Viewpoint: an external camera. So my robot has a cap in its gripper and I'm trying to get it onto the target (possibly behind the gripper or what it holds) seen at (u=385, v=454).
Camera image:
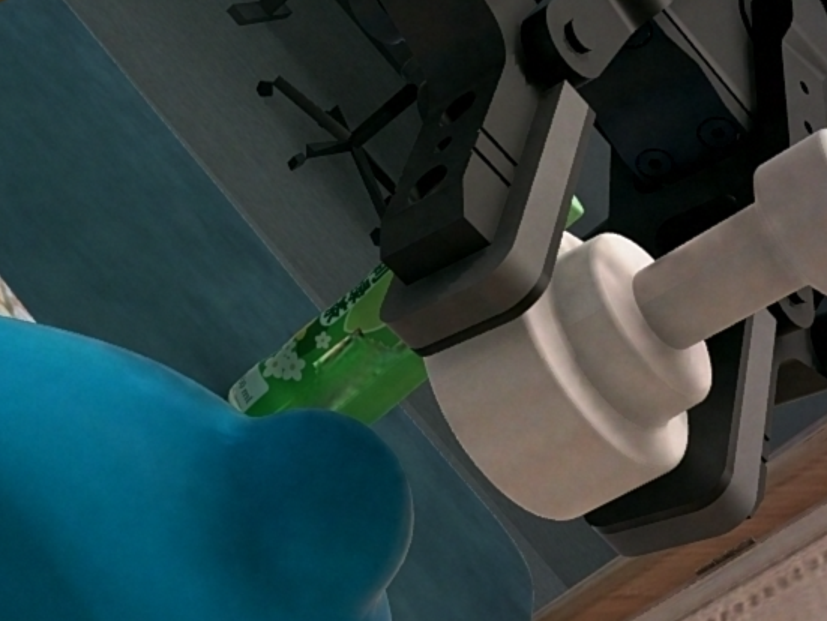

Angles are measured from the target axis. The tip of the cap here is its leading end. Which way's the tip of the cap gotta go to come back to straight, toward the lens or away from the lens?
Toward

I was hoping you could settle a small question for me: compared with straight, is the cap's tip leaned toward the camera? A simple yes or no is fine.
No

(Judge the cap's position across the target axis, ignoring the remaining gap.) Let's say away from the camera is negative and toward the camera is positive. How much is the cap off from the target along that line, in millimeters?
-2 mm

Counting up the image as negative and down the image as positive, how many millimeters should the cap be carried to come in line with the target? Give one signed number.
-4 mm

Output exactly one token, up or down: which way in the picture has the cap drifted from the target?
down

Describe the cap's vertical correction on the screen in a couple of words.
Move it up

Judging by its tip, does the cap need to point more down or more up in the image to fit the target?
down
